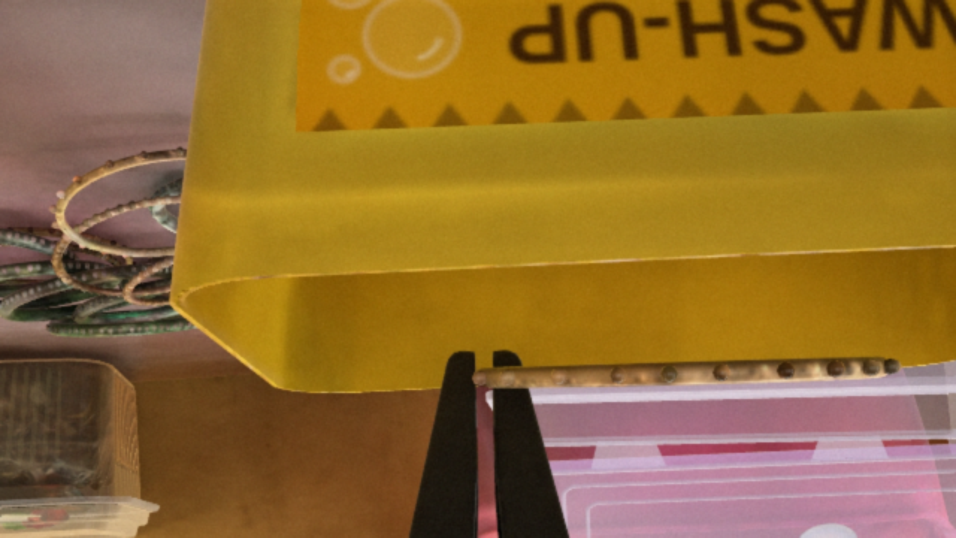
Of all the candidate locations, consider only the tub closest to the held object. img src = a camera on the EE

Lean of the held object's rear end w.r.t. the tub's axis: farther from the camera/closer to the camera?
farther

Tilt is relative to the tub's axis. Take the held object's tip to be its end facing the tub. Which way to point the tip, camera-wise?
Away from the camera.

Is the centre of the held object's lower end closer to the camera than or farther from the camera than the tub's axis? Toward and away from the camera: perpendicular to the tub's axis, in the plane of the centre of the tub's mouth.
closer

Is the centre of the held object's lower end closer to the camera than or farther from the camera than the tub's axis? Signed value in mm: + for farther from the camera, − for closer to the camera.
-7

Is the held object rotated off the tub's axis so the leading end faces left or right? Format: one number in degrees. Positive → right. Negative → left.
3

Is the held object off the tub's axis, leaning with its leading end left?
no

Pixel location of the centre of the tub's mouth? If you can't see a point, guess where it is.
(665, 332)

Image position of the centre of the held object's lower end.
(672, 362)

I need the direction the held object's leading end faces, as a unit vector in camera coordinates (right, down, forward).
[-0.03, -0.99, 0.11]

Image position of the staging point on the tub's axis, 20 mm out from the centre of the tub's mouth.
(680, 471)

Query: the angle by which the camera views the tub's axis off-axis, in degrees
79 degrees

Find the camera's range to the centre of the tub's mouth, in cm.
14.2 cm

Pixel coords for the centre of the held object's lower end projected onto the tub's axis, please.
(669, 370)

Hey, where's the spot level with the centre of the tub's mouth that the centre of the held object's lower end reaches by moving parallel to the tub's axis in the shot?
(667, 322)
